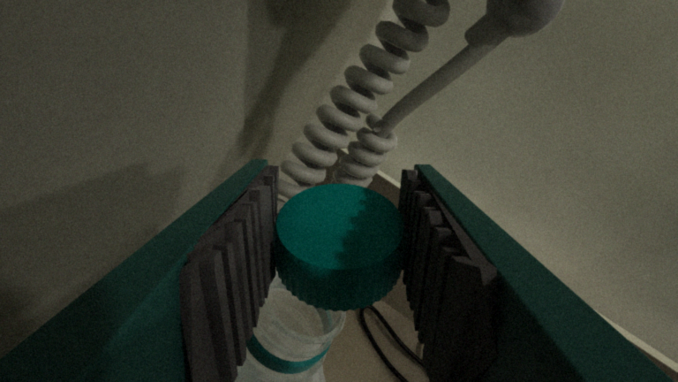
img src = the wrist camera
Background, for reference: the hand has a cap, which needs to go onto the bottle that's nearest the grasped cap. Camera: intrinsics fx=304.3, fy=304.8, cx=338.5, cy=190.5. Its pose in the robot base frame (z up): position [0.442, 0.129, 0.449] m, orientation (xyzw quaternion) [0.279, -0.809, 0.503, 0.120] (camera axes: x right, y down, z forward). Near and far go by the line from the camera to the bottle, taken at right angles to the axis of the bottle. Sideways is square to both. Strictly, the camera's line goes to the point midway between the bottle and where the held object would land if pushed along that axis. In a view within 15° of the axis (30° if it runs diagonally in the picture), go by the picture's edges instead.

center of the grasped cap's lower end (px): (339, 254)
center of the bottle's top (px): (306, 296)
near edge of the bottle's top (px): (282, 329)
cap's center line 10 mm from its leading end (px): (340, 225)
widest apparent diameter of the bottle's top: 95 px
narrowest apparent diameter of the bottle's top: 72 px
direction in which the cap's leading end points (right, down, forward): [-0.03, 0.81, 0.59]
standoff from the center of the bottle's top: 21.9 mm
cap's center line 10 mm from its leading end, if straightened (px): (358, 227)

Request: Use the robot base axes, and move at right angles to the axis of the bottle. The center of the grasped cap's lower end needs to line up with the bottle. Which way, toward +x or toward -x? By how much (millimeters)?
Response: 0.4 mm +x

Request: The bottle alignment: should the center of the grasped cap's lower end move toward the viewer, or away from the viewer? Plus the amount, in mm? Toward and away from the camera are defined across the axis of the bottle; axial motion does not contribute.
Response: 3.2 mm away

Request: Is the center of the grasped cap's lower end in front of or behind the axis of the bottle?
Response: in front

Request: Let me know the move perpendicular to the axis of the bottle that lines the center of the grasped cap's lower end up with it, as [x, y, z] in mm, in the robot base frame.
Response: [0.4, -3.3, 0.0]

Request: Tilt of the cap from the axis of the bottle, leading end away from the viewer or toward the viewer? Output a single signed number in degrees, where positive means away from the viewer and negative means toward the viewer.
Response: 15.7

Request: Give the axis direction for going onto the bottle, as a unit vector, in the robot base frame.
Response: [0.00, 0.00, -1.00]

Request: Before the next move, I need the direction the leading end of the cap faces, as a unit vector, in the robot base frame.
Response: [-0.39, -0.24, -0.89]
